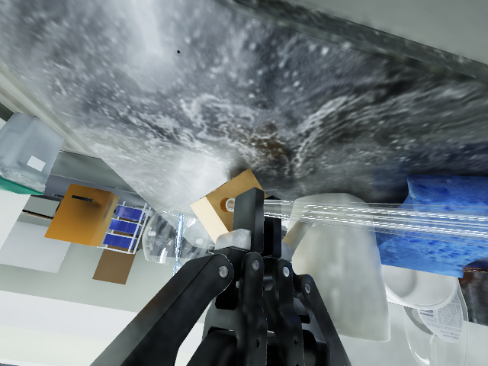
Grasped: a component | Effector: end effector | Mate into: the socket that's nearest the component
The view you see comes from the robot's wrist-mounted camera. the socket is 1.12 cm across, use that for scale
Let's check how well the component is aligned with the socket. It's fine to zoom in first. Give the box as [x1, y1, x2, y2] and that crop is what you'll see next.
[180, 160, 280, 260]
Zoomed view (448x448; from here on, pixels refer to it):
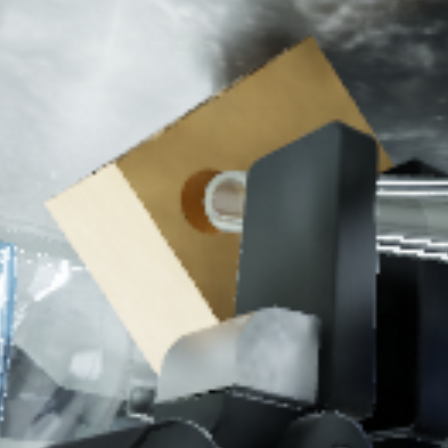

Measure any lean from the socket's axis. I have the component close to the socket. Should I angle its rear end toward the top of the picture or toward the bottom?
Top

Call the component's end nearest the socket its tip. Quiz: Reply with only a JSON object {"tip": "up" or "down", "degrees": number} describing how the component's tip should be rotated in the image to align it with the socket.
{"tip": "down", "degrees": 12}

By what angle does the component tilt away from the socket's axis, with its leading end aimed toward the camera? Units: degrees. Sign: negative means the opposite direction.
+2

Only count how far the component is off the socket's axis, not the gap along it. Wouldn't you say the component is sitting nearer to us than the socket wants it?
No

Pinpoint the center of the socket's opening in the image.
x=210, y=201

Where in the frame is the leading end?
x=229, y=200

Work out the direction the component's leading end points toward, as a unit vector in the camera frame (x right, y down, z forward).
[-0.56, 0.04, 0.82]

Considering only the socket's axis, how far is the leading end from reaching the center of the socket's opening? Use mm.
2 mm

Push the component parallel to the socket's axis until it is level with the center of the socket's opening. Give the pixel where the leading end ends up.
x=225, y=202
